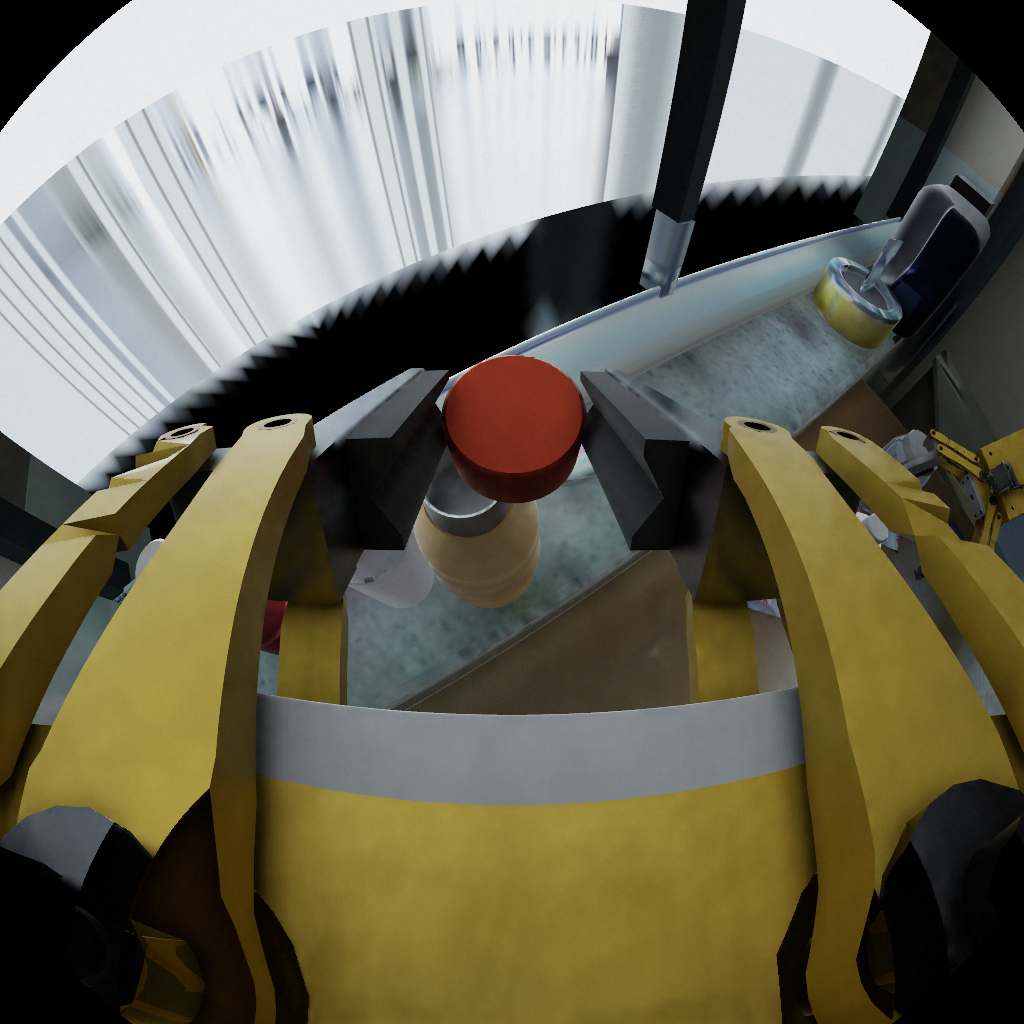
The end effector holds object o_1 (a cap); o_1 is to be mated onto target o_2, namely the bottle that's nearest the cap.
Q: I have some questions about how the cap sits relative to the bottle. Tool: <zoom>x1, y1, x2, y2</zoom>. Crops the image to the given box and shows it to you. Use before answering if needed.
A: <zoom>350, 230, 730, 610</zoom>
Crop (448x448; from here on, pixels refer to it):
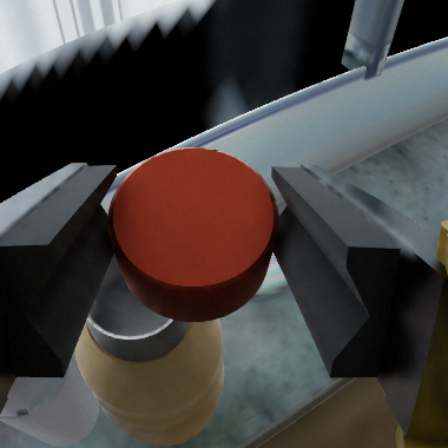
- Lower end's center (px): [194, 250]
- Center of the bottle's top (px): [132, 289]
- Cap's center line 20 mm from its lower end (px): [193, 212]
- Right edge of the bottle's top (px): [189, 280]
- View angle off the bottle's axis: 28°
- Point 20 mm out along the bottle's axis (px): [123, 257]
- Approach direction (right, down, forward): [0.03, 0.38, 0.92]
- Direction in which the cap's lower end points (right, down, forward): [0.02, 0.29, 0.96]
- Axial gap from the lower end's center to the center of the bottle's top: 27.8 mm
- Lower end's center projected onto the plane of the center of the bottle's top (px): [196, 296]
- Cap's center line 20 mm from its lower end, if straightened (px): [192, 205]
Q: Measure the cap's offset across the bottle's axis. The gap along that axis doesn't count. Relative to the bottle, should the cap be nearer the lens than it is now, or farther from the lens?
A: Farther
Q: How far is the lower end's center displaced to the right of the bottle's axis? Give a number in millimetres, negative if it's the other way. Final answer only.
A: 19.2
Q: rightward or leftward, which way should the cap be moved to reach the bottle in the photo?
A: leftward
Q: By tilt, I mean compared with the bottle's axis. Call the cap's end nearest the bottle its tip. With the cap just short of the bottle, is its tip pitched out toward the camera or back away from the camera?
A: Back away from the camera
